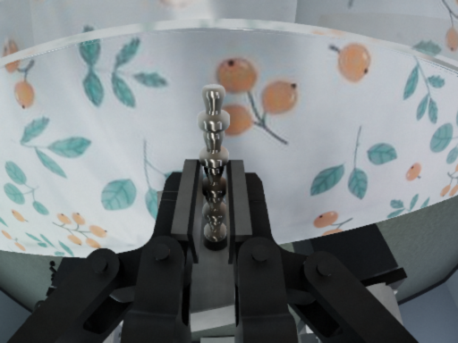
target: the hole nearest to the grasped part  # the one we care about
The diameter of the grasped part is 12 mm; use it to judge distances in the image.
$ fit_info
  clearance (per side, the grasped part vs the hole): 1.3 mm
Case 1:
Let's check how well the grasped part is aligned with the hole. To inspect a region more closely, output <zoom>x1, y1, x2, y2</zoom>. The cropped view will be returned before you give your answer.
<zoom>180, 190, 280, 290</zoom>
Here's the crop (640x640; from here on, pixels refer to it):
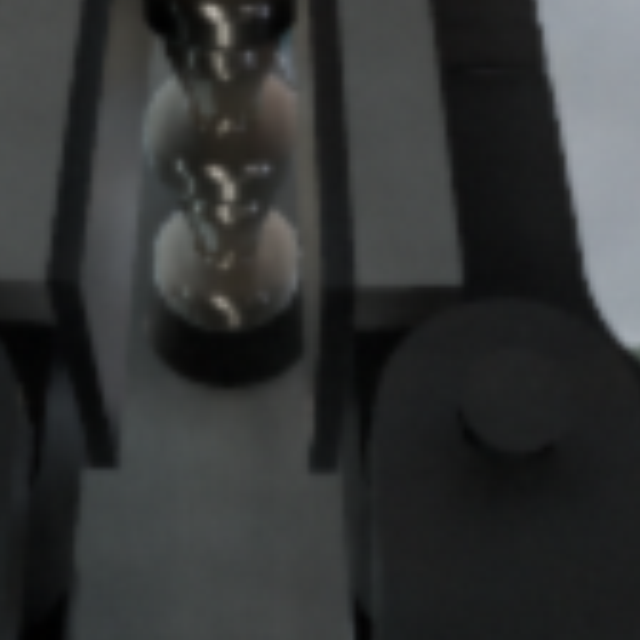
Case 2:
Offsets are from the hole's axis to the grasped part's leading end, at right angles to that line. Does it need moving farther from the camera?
No.
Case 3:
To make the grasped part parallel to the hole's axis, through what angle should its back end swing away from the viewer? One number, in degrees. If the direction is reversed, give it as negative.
1
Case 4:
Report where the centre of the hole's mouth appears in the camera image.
[230, 319]
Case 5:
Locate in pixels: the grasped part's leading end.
[228, 283]
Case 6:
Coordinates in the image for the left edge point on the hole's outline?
[145, 320]
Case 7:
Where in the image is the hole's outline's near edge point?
[232, 388]
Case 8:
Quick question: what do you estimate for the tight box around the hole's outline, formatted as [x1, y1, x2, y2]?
[145, 254, 314, 387]
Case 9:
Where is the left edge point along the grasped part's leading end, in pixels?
[158, 284]
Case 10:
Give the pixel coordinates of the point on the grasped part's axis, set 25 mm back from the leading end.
[222, 73]
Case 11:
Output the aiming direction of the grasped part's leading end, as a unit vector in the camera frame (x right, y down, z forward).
[-0.03, 0.81, 0.59]
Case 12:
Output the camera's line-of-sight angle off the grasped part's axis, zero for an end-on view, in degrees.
38 deg
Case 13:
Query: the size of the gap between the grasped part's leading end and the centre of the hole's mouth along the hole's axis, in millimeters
3 mm
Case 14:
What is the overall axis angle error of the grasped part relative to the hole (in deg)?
1 deg
